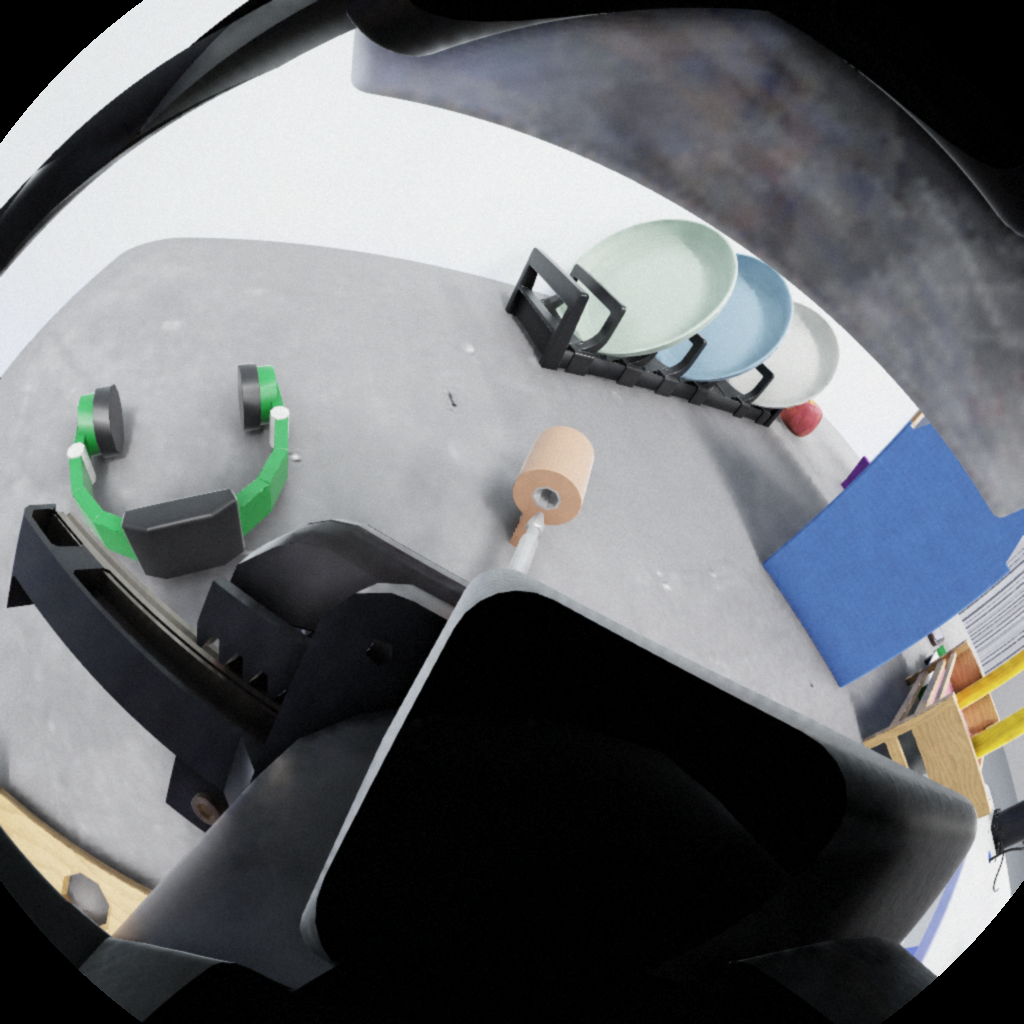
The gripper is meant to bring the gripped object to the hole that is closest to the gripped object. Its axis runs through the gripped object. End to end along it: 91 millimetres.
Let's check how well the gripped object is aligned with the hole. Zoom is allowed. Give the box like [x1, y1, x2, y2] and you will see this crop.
[490, 470, 600, 580]
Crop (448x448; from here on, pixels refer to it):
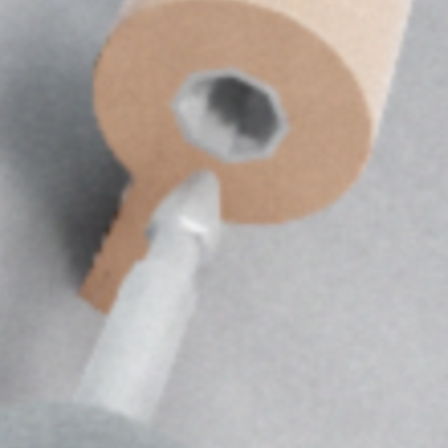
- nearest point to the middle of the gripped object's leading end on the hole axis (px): (212, 161)
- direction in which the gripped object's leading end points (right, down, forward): [0.30, -0.62, 0.72]
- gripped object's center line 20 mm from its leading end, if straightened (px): (156, 304)
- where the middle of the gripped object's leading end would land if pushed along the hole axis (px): (222, 131)
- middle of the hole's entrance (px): (230, 116)
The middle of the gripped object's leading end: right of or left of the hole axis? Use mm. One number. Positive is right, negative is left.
-0.2
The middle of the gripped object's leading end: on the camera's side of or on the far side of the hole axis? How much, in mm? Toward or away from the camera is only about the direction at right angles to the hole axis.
2.5 mm to the far side
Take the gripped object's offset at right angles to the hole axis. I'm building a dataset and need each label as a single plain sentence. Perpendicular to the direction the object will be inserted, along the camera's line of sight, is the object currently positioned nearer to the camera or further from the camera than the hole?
It is positioned further from the camera.
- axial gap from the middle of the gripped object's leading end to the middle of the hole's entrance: 8.0 mm
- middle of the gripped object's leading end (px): (205, 177)
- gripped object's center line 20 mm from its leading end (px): (154, 304)
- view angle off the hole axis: 40°
